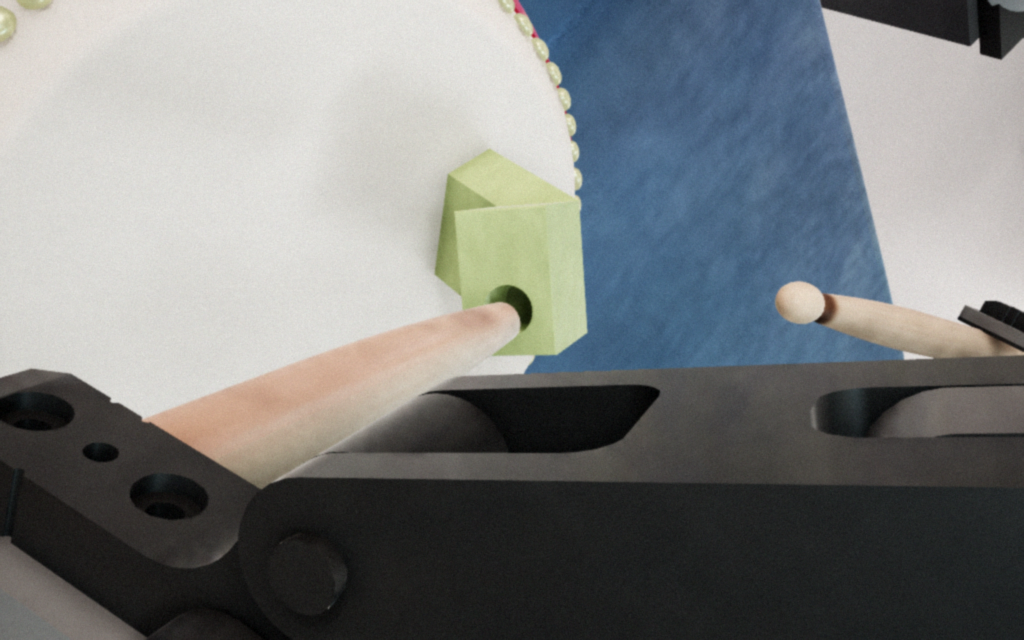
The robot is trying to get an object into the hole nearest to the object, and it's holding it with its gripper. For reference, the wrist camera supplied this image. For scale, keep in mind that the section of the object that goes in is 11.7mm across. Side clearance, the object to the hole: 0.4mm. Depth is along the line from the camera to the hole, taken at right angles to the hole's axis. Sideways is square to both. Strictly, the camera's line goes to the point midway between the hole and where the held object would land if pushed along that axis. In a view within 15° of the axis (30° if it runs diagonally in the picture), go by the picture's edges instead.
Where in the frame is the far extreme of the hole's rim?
[486, 320]
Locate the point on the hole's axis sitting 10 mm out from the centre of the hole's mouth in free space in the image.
[494, 316]
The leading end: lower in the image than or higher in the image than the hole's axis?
Lower
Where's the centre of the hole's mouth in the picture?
[507, 310]
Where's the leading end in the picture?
[504, 320]
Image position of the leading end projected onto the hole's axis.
[491, 318]
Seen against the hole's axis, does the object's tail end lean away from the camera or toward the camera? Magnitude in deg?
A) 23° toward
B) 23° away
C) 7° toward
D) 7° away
D
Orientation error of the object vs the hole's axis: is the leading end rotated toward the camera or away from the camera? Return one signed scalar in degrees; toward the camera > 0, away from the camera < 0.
7
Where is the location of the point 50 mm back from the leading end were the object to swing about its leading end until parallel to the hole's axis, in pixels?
[414, 365]
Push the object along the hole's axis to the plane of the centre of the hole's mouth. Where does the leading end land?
[520, 313]
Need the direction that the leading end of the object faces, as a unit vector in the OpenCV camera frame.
[0.41, -0.19, 0.89]
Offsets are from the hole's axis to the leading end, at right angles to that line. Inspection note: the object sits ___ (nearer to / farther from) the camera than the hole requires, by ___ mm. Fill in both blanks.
Nearer to, 3 mm
